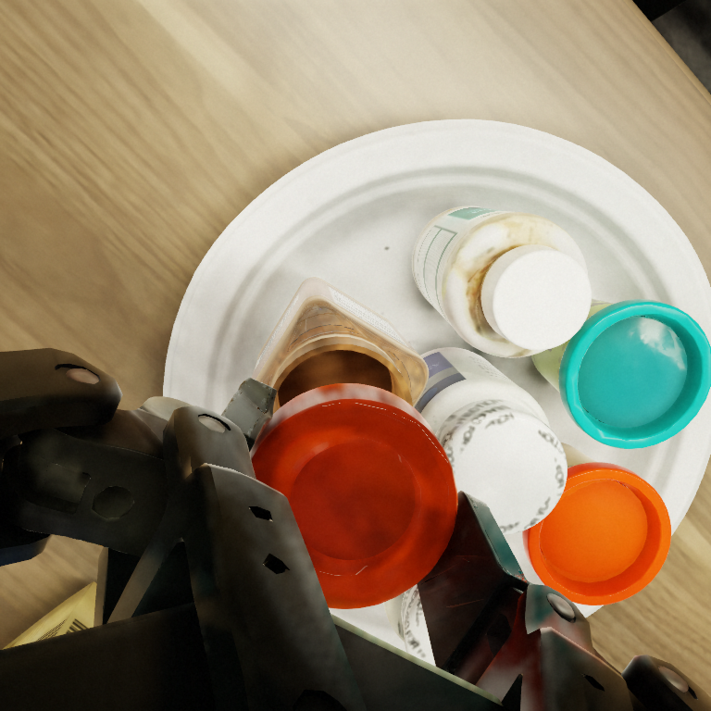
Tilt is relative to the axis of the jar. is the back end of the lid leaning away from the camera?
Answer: no

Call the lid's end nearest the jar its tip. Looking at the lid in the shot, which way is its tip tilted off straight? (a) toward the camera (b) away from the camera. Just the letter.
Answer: b

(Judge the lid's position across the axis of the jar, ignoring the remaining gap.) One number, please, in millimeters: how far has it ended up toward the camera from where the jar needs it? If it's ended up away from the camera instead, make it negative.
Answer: -8.4 mm
